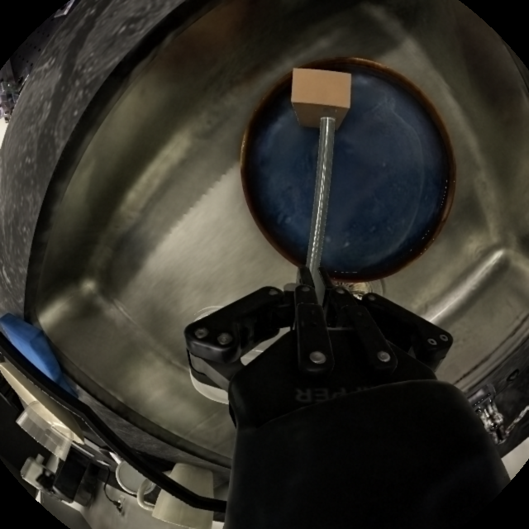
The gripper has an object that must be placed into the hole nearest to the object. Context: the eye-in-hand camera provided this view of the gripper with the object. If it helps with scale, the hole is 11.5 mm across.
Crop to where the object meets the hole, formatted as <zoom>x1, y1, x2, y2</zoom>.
<zoom>270, 80, 370, 180</zoom>
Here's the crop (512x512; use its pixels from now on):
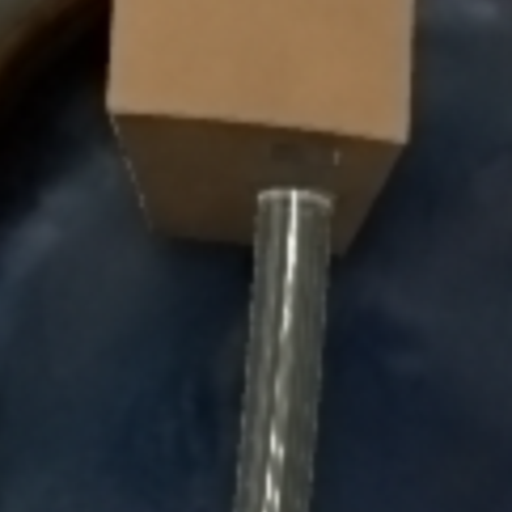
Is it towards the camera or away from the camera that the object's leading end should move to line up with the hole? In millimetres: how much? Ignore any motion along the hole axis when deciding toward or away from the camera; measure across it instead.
Can't tell exactly from this view: somewhere between 4 mm away and 16 mm away. I'd look again from closer, or from another side.
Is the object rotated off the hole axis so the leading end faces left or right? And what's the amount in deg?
left, 1 degree
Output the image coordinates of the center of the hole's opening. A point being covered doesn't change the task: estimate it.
(295, 193)
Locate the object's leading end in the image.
(294, 200)
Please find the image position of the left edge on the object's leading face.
(258, 197)
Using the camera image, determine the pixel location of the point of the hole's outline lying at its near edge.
(296, 183)
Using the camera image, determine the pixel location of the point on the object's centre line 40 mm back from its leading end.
(273, 483)
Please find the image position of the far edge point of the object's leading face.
(294, 211)
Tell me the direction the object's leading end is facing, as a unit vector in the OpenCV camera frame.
[0.07, -0.94, -0.34]
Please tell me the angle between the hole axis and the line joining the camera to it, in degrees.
76 degrees
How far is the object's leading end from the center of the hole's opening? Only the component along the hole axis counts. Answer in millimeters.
3 mm
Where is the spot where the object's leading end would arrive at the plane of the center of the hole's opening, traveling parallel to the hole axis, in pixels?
(296, 181)
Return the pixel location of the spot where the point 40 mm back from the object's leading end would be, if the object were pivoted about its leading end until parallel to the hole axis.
(270, 483)
